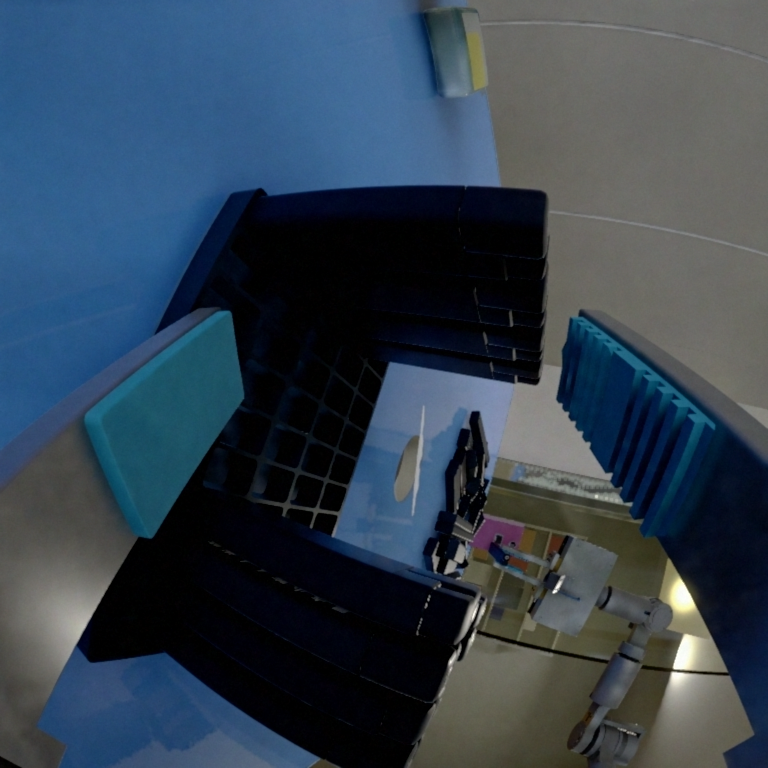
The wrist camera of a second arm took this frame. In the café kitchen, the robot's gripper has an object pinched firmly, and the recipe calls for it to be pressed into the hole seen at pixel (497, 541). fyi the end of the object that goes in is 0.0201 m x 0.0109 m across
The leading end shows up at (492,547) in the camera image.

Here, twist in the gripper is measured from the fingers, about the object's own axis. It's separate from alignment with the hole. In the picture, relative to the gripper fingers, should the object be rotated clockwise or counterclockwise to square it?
It should be rotated clockwise.
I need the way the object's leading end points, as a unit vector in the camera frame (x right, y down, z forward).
[-0.01, 0.14, 0.99]
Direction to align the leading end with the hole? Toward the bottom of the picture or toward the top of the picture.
Up
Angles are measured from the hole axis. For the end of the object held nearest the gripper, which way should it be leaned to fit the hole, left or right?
left
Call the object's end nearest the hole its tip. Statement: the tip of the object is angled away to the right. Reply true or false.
false
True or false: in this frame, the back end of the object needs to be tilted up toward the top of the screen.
True
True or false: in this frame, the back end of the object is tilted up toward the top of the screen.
False
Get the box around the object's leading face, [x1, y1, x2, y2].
[487, 541, 496, 553]
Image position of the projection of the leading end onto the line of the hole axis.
(497,541)
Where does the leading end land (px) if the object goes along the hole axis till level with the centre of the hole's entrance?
(492,546)
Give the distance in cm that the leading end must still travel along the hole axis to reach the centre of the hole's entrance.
Unclear when looking along the axis: about 0 to 4.3 cm. A side view would help.
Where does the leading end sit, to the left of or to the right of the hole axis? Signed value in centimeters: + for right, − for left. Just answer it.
-0.9
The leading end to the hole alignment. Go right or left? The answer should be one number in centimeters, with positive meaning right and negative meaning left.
0.9
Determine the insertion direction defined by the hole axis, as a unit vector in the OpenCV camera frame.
[0.37, 0.18, 0.91]
